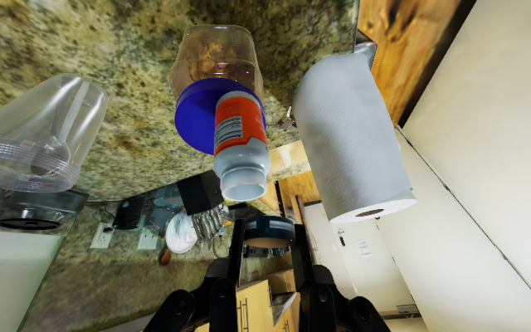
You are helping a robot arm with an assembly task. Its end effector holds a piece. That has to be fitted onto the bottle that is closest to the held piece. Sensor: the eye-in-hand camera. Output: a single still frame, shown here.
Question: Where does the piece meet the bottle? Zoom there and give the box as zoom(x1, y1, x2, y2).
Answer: zoom(180, 140, 340, 300)
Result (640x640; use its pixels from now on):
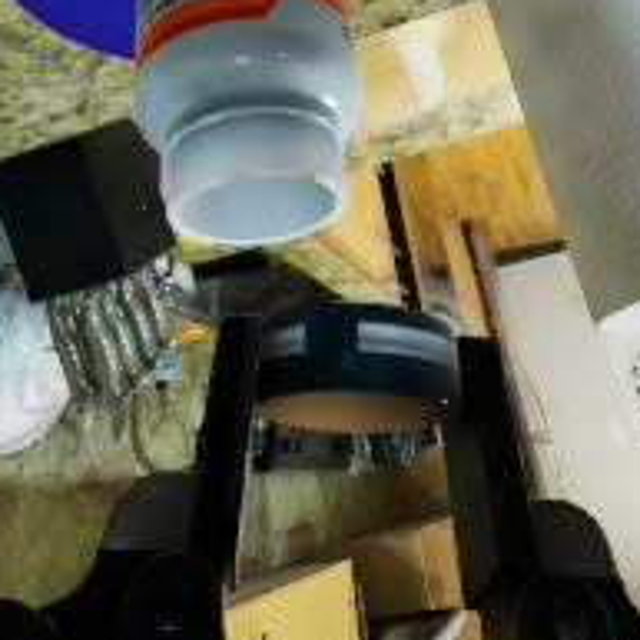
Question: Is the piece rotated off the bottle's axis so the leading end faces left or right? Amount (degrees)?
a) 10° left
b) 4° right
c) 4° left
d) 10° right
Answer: d
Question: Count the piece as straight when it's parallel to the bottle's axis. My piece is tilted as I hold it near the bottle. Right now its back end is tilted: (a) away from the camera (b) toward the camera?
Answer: b
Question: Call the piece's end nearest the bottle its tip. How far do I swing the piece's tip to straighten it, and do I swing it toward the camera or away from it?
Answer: 5°, toward the camera
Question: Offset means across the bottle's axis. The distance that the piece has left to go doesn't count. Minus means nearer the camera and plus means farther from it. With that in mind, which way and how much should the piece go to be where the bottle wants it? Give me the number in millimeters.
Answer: -9.2 mm
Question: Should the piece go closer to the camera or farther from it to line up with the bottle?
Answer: Closer
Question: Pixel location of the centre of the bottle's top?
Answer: (260, 211)
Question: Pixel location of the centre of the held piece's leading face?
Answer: (355, 335)
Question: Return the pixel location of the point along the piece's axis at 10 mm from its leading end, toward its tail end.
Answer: (354, 390)
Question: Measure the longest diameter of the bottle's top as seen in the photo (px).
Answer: 184 px
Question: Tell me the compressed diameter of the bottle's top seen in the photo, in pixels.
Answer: 73 px
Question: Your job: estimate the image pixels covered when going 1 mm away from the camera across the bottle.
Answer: 2.0
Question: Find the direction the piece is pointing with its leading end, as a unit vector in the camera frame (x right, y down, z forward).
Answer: [0.03, -0.80, 0.60]
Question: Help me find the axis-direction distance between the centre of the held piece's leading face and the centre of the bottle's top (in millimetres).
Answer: 24.4 mm
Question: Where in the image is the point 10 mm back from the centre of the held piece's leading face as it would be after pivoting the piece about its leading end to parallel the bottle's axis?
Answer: (363, 391)
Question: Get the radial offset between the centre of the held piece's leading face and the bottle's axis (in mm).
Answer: 18.3 mm
